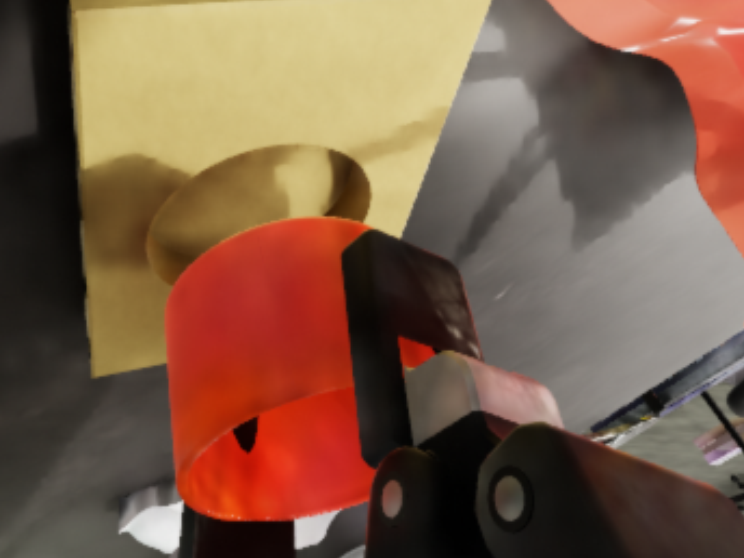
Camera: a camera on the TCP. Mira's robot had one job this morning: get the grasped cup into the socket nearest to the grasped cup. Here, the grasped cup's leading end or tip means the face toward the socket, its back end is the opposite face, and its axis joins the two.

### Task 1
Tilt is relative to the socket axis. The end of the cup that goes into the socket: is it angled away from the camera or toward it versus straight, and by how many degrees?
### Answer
Away from the camera, 2°

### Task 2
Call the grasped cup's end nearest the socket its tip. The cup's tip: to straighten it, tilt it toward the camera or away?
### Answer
Toward, by 2°.

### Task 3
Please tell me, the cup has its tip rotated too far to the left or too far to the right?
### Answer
Too far to the right.

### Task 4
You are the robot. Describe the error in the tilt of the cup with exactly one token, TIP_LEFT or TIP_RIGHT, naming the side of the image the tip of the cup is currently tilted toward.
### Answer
TIP_RIGHT
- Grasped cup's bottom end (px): (284, 288)
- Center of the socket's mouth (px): (262, 227)
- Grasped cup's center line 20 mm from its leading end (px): (308, 380)
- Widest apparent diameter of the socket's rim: 234 px
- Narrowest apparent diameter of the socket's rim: 138 px
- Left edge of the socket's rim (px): (151, 267)
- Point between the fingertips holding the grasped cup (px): (314, 318)
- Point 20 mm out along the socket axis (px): (288, 304)
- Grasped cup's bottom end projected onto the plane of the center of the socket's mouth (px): (263, 226)
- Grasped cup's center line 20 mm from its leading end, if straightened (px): (316, 379)
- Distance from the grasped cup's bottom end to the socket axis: 0.3 mm
